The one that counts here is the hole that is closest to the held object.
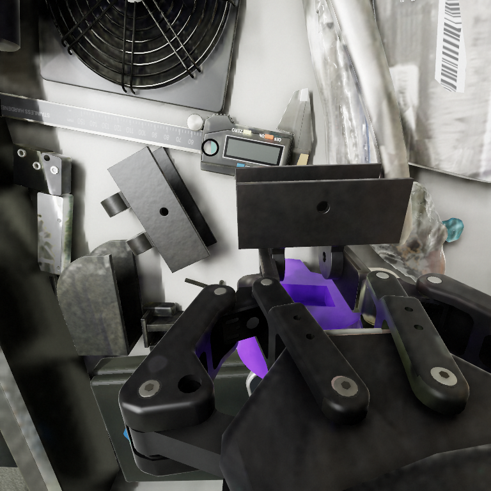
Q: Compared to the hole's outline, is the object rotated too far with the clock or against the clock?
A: against
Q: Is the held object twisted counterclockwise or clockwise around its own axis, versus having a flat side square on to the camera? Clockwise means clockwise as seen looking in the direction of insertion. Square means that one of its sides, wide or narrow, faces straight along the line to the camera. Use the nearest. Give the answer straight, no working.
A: Counterclockwise
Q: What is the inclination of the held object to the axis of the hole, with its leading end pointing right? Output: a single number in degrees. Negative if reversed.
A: +0.8
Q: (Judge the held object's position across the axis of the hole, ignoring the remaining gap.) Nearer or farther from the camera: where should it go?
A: farther
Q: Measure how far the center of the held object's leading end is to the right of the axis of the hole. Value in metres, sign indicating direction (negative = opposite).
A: +0.0005
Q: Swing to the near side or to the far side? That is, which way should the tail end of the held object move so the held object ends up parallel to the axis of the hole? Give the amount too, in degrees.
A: Far side, 8.0°
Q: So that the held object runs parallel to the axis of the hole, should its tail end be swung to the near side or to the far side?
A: Far side
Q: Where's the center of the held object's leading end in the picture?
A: [301, 276]
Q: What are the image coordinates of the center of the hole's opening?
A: [299, 294]
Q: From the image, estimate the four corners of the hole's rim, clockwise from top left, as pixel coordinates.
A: [267, 283], [326, 285], [335, 306], [267, 303]
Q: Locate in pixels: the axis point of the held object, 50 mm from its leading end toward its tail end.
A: [308, 188]
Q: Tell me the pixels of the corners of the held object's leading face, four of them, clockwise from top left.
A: [268, 272], [330, 270], [337, 281], [270, 284]
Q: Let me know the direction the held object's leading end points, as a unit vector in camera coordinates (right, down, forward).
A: [0.02, 0.89, 0.45]
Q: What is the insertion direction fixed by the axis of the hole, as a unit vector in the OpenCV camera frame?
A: [-0.02, 0.95, 0.32]
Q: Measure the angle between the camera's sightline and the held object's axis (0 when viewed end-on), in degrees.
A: 57.8°
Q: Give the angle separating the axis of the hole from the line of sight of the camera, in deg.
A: 62.6°
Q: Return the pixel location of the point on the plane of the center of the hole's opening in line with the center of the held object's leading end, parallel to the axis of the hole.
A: [299, 301]
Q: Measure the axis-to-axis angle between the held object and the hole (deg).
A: 8.1°
